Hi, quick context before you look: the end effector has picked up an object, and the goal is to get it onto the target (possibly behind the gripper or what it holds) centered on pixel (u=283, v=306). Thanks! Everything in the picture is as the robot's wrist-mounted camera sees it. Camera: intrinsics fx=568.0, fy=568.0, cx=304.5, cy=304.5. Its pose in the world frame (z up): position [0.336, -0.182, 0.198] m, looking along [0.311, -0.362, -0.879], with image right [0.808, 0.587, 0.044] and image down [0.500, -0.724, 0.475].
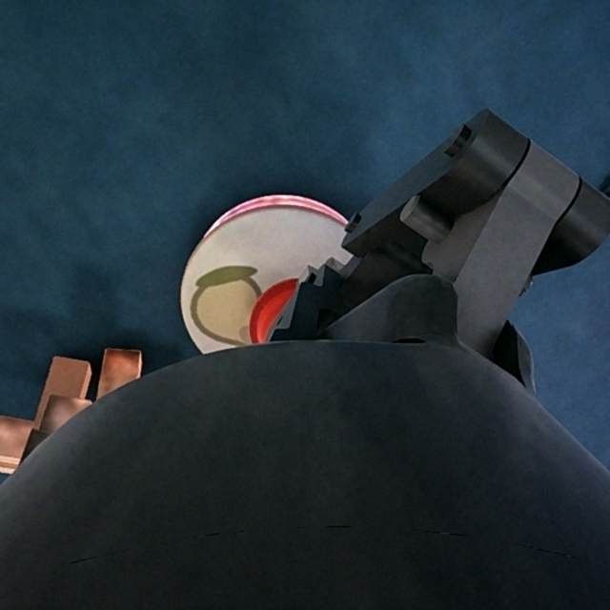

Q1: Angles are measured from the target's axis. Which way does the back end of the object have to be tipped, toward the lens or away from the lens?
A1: Away from the lens
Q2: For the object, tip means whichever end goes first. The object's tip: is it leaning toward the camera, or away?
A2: away
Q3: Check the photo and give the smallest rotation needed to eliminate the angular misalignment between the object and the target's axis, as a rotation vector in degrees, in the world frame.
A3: [11, 0, 0]
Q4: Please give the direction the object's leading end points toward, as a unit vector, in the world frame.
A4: [0.00, -0.20, -0.98]
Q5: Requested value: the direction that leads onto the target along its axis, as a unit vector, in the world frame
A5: [0.00, 0.00, -1.00]
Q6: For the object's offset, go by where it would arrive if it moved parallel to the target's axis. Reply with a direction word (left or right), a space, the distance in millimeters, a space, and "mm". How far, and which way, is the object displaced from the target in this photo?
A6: right 4.8 mm
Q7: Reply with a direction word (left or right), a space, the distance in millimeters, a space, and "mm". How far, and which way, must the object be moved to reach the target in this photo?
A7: left 4.8 mm
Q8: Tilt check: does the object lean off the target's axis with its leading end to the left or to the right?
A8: left
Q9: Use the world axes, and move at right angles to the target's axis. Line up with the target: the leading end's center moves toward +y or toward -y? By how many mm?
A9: 0.1 mm -y
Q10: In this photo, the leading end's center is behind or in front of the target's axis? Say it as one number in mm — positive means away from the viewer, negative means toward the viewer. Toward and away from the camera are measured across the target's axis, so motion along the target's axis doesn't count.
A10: 3.6
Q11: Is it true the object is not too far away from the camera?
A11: No
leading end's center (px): (297, 324)
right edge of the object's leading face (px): (345, 320)
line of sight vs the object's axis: 22°
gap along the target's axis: 6.9 mm
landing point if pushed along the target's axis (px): (297, 314)
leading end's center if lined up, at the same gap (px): (283, 316)
